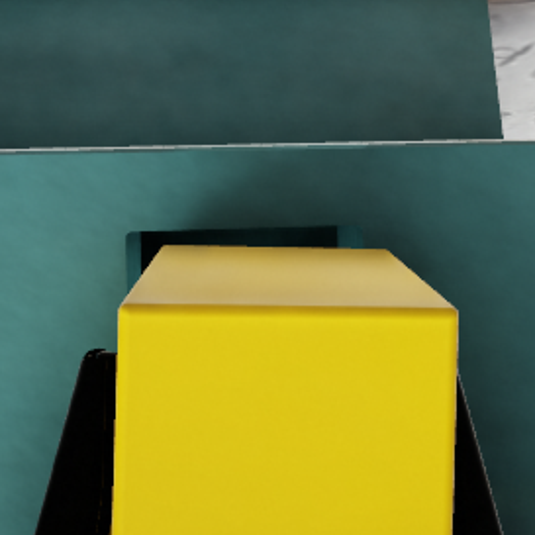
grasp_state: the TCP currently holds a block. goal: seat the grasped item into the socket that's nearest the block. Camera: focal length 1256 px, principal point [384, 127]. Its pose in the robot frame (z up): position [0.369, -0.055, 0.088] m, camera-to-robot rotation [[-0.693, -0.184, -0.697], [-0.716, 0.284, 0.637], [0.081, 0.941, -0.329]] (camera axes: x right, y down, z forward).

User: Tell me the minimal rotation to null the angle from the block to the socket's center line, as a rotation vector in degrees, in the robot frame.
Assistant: [1, 0, -2]
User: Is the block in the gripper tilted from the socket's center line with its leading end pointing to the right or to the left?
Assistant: right
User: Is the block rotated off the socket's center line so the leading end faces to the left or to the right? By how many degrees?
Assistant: 2° right
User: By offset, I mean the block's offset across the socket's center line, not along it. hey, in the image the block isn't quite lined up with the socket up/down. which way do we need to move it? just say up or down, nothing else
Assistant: up
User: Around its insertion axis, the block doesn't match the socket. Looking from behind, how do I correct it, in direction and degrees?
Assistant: Counter-clockwise by 3°
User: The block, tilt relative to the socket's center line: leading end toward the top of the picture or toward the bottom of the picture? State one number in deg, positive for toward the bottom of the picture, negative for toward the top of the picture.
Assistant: 0
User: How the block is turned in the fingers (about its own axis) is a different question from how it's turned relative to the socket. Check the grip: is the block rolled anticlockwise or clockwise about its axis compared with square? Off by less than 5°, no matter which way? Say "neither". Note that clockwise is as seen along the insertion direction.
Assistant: neither
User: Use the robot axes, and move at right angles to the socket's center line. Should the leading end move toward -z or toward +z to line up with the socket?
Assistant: -z
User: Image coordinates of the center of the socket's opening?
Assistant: [247, 338]
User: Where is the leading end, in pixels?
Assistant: [273, 351]
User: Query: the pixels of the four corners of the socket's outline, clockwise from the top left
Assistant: [125, 231], [363, 224], [367, 443], [129, 455]
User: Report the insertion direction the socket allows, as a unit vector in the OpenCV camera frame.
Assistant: [-0.14, 0.01, 0.99]
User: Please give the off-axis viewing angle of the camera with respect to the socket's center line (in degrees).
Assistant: 9
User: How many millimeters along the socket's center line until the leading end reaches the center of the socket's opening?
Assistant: Hard to tell from nearly end-on: roughly 0 to 12 mm. A look from the side would help.
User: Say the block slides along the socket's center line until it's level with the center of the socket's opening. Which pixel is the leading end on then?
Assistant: [272, 350]
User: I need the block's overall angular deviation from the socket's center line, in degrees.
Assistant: 2
